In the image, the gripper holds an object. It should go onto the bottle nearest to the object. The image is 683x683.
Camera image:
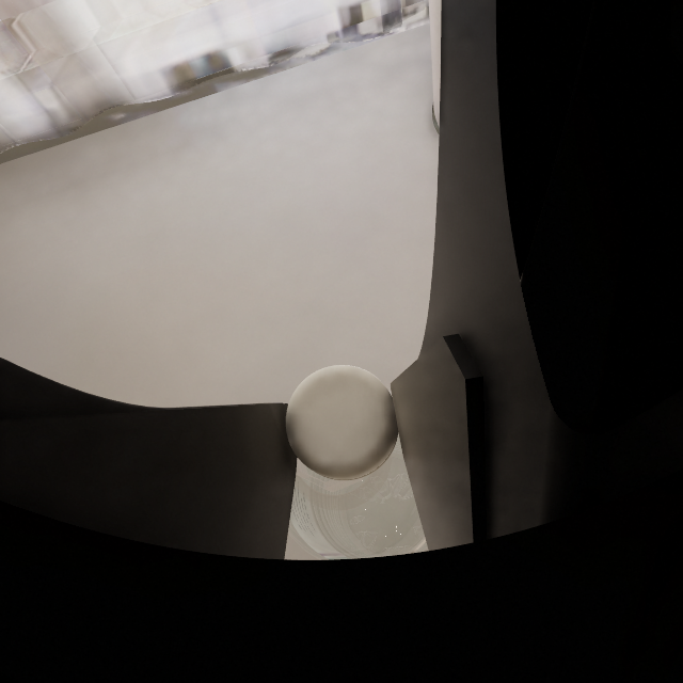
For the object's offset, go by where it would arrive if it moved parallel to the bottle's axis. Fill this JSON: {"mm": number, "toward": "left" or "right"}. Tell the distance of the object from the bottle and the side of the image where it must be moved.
{"mm": 5.4, "toward": "left"}
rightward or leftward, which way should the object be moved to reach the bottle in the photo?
leftward
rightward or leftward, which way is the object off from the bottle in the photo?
rightward
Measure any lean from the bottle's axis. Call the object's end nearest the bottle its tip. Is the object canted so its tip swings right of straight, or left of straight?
Left
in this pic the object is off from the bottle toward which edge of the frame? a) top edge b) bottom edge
a
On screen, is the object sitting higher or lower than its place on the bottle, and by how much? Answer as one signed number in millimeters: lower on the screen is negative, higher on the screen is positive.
+4.1 mm
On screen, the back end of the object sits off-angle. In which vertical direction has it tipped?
Down
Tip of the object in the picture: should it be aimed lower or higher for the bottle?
lower
